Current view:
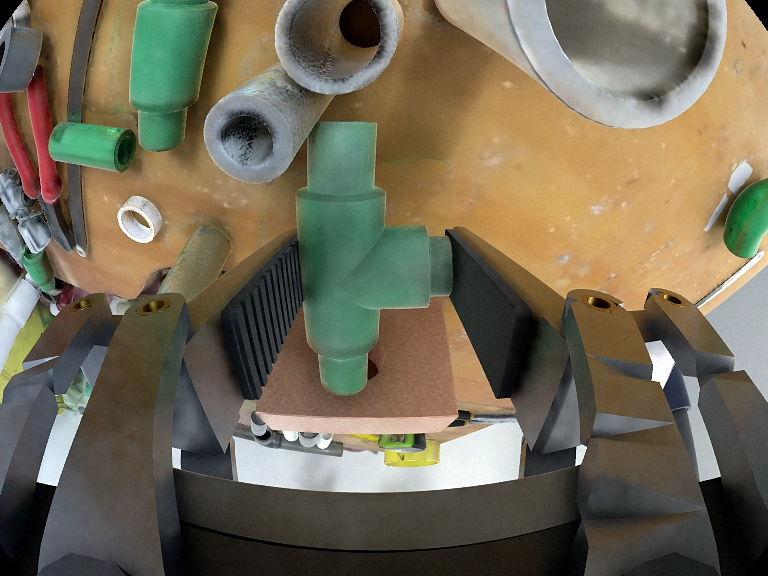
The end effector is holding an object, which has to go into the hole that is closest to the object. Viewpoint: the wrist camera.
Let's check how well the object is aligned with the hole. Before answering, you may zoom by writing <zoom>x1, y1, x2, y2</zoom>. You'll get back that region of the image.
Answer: <zoom>100, 166, 510, 576</zoom>
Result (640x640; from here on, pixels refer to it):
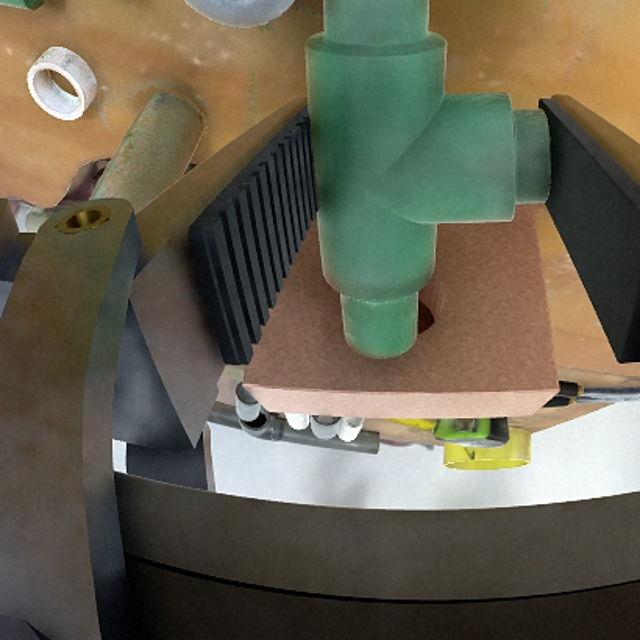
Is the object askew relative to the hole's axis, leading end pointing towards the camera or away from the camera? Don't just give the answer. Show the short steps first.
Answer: Leading end at [380, 332]
50 mm back along its center line: [374, 171]
If it were straight, that would be at [376, 234]
The difference has a component of 73.7 px away from the camera
At about 3.98 px/mm, that's 73.7 / 3.98 = 18.5 mm
Its rear end leans asin(18.5 / 50) = 22° that way, so its leading end points towards the camera
Answer: Towards
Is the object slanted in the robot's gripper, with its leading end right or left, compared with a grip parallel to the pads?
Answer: Left
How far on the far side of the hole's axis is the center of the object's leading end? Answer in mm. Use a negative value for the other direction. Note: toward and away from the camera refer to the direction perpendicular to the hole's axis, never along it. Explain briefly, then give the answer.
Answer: Leading end at [380, 332], hole at [395, 293]
Gap along the axis ≈ 5.6 mm
Pushed straight in, it lands at [381, 340]
Its miss has a component of 46.8 px towards the camera
Scale that way ≈ 3.12 px/mm
Offset = 46.8 / 3.12 = 15.0 mm
Answer: -15.0
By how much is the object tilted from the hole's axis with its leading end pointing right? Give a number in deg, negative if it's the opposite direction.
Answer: 1
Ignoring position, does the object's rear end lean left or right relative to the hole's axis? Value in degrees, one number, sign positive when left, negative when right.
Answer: 1
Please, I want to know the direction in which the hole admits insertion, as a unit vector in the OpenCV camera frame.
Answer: [-0.09, 0.61, 0.78]
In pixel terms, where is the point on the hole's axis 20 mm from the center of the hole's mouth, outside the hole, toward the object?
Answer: [395, 260]
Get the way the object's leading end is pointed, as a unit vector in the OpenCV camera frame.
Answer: [-0.04, 0.86, 0.50]
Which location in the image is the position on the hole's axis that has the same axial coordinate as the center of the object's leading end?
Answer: [395, 284]
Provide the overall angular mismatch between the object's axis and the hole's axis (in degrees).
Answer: 22°
